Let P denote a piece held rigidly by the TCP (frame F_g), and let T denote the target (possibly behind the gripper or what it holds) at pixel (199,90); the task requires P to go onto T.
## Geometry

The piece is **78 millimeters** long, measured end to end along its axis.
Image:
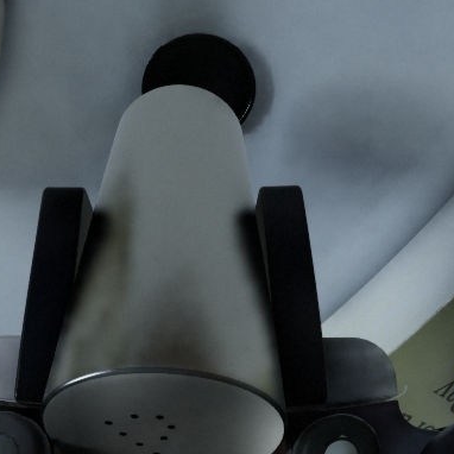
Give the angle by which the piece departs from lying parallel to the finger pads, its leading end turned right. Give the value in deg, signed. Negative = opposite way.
1
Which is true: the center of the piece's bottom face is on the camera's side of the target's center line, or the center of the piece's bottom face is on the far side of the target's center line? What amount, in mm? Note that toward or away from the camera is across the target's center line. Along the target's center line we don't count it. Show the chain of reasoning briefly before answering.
Leading end at (179,143), target at (199,90)
Gap along the axis ≈ 22.5 mm
Pushed straight on, it lands at (180,114)
Its miss has a component of 23.8 px away from the camera
Scale that way ≈ 3.32 px/mm
Offset = 23.8 / 3.32 = 7.2 mm
=> 7.2 mm to the far side
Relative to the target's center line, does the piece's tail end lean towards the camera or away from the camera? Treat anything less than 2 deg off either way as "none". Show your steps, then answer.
Leading end at (179,143)
50 mm back along its center line: (171,290)
If it were straight, that would be at (175,263)
The difference has a component of 27.8 px away from the camera
At about 4.86 px/mm, that's 27.8 / 4.86 = 5.7 mm
Its tail end leans asin(5.7 / 50) = 7° that way, so its leading end points towards the camera
=> Away
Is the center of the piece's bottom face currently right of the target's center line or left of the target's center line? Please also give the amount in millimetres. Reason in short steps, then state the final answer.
Leading end at (179,143), target at (199,90)
Gap along the axis ≈ 22.5 mm
Pushed straight on, it lands at (180,114)
Its miss has a component of 19.2 px left
Scale that way ≈ 3.48 px/mm
Offset = 19.2 / 3.48 = 5.5 mm
=> 5.5 mm left
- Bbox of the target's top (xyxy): [141, 33, 255, 143]
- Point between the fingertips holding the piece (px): (172,212)
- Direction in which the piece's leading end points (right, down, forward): [0.06, -0.46, 0.89]
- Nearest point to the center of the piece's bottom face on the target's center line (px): (201,116)
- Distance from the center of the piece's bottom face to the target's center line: 9.0 mm
